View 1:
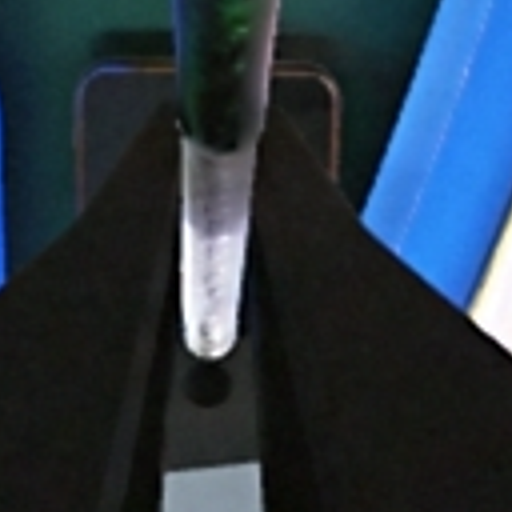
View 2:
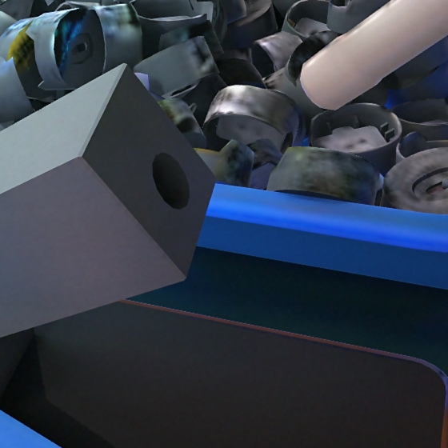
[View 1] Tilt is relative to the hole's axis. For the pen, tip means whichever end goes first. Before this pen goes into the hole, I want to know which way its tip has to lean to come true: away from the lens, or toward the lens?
Toward the lens

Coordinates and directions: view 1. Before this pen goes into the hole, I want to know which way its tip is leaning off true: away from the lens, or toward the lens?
Away from the lens

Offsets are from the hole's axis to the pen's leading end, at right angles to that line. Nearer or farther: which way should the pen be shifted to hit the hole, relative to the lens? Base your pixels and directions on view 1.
Farther

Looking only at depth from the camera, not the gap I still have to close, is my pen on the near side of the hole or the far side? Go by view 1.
It's on the near side.

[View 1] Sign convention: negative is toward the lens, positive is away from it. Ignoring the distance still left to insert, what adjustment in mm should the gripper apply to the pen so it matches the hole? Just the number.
4.8
